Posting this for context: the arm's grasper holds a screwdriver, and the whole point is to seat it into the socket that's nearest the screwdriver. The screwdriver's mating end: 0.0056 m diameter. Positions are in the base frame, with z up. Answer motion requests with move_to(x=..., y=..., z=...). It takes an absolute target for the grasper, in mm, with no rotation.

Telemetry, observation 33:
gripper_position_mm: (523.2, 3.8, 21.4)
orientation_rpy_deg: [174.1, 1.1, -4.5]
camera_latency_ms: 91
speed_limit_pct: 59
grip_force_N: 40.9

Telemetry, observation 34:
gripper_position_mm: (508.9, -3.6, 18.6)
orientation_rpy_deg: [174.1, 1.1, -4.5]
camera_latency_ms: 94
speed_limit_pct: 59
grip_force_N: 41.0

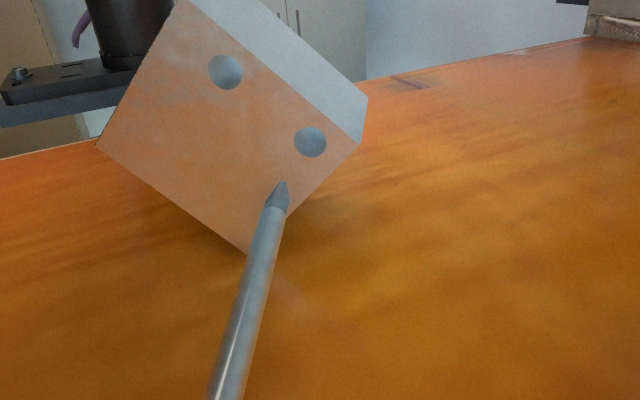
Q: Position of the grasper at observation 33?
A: (523.2, 3.8, 21.4)
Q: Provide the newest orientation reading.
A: [174.1, 1.1, -4.5]
